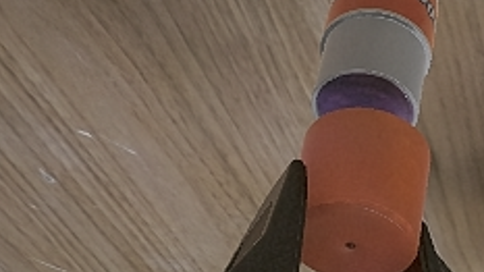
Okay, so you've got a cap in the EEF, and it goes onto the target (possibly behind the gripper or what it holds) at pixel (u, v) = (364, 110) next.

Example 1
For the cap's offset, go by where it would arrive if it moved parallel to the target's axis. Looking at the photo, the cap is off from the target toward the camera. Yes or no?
Yes

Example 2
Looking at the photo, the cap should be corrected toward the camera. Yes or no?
No

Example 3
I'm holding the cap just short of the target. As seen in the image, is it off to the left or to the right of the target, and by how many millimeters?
To the right, 2.3 mm

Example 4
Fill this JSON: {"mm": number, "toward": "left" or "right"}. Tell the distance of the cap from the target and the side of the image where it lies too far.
{"mm": 2.3, "toward": "right"}

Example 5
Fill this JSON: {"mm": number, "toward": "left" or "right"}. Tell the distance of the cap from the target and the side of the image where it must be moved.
{"mm": 2.3, "toward": "left"}
